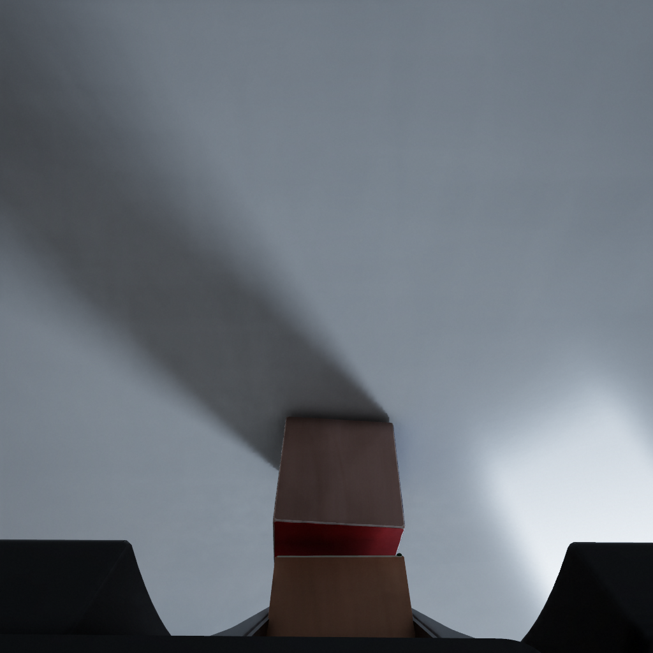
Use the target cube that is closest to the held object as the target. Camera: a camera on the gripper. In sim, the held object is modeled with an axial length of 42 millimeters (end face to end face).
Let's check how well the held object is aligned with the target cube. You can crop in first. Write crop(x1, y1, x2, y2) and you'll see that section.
crop(240, 423, 470, 653)
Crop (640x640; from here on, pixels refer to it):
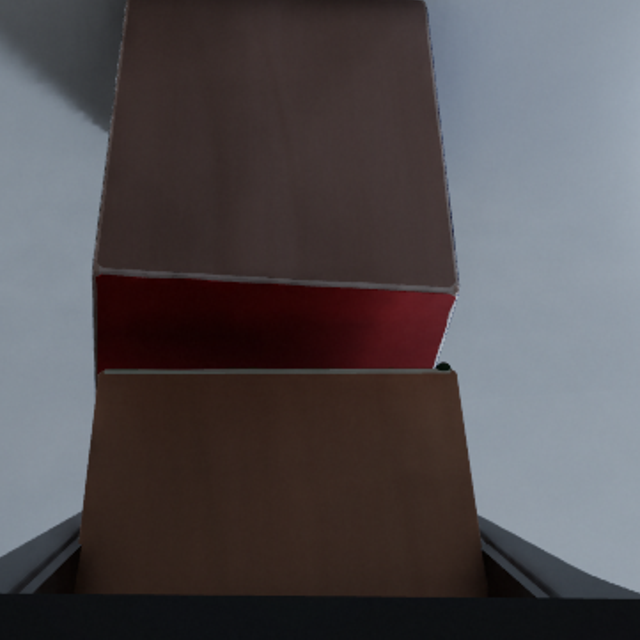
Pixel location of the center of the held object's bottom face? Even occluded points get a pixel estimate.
(278, 462)
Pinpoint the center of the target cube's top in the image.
(263, 371)
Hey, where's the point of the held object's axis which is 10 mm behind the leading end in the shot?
(279, 555)
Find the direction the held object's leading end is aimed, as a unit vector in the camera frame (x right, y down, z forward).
[0.01, -0.50, 0.87]
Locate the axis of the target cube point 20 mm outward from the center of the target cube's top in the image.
(261, 564)
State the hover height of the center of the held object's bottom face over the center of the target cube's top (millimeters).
8
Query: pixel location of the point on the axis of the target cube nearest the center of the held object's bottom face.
(262, 439)
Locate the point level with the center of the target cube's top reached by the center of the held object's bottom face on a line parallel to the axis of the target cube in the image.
(278, 395)
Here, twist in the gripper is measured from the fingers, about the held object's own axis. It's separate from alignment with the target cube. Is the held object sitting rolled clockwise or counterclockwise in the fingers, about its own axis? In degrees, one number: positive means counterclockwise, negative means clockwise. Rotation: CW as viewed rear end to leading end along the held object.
1
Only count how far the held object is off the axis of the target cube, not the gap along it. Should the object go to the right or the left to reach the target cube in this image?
The left
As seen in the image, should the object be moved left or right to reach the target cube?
Left
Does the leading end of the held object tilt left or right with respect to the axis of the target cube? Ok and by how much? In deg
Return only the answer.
1 deg left
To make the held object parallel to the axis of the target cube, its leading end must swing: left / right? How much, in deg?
1 deg right
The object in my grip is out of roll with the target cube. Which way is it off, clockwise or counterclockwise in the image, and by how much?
Counterclockwise, by 5°.
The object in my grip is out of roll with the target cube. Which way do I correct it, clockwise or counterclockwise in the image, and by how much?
Clockwise, by 5°.
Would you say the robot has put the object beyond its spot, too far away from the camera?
Yes
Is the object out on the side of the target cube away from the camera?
Yes
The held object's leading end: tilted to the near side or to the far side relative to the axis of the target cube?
far side
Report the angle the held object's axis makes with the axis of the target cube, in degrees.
8
